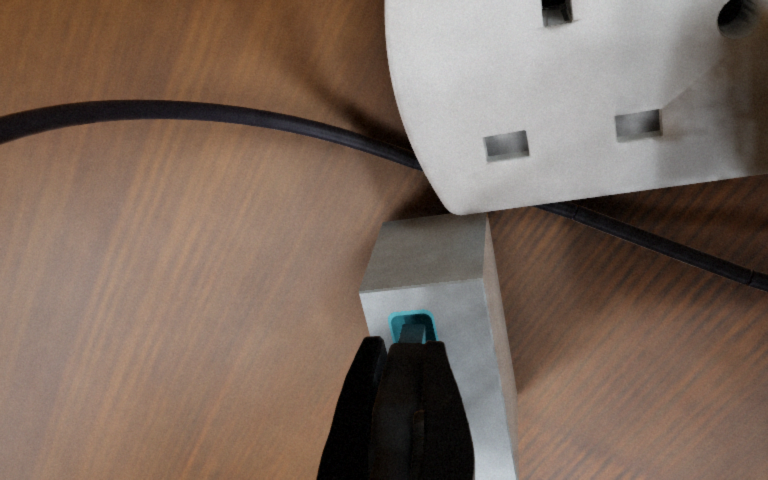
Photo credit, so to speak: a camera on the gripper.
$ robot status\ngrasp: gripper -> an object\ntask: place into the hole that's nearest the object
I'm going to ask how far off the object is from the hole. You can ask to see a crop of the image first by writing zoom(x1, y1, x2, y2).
zoom(310, 220, 570, 480)
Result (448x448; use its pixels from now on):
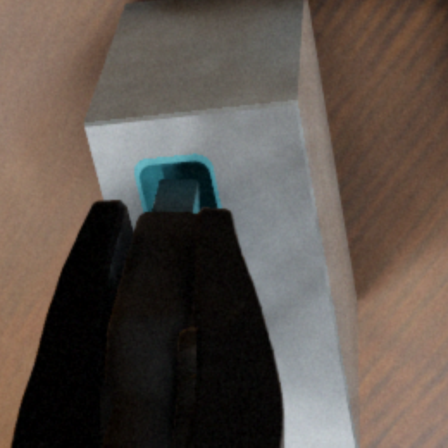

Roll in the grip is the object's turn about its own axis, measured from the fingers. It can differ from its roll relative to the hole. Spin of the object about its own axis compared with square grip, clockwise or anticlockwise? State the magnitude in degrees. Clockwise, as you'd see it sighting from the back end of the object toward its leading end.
anticlockwise, 1°

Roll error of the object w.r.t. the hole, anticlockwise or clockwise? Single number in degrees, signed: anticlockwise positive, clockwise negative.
-9

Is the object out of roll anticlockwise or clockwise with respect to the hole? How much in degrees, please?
clockwise, 9°

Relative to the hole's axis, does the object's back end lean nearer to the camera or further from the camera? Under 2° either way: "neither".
nearer

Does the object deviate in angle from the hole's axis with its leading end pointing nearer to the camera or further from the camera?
further
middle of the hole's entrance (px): (184, 217)
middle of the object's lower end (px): (180, 228)
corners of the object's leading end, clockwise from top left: (159, 179), (198, 179), (200, 277), (161, 276)
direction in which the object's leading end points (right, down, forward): [0.12, -0.28, 0.95]
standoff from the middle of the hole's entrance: 2.3 mm
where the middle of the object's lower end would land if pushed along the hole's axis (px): (182, 216)
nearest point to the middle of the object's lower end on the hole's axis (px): (181, 229)
